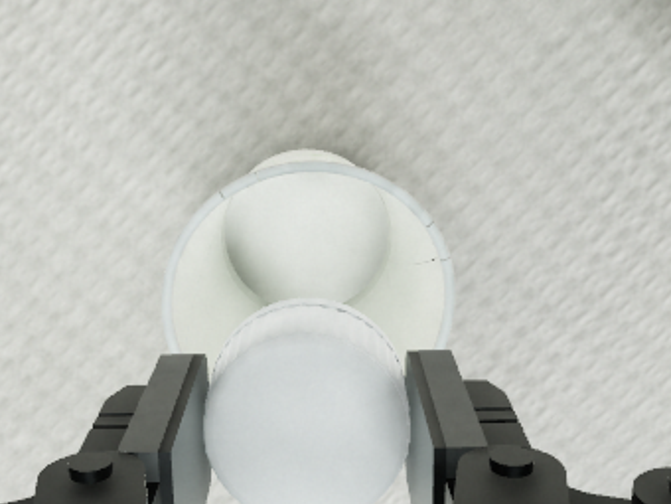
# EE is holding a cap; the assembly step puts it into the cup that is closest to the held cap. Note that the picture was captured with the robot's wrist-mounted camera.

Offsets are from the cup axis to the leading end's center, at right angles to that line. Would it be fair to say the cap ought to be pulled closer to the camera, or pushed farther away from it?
pushed

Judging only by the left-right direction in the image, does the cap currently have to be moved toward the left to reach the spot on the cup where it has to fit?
No

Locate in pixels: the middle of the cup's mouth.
(311, 310)

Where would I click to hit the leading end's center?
(308, 390)

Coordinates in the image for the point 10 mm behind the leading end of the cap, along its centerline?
(307, 413)

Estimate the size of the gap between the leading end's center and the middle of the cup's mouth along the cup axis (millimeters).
80

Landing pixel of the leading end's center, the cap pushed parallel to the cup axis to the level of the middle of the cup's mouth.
(305, 257)

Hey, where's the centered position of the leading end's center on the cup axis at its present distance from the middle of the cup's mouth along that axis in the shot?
(317, 464)

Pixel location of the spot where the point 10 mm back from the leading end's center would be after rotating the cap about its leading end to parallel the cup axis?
(308, 416)
